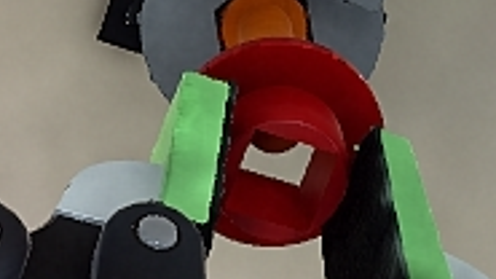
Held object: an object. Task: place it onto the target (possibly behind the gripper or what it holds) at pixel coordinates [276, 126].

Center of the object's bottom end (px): (276, 138)
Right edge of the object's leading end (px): (381, 123)
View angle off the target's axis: 26°
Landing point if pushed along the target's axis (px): (276, 137)
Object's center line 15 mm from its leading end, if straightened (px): (281, 179)

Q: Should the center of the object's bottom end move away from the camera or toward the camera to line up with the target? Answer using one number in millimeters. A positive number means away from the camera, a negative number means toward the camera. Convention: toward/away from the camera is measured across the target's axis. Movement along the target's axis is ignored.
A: -2.1

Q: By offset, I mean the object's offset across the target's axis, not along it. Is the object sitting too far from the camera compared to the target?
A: Yes
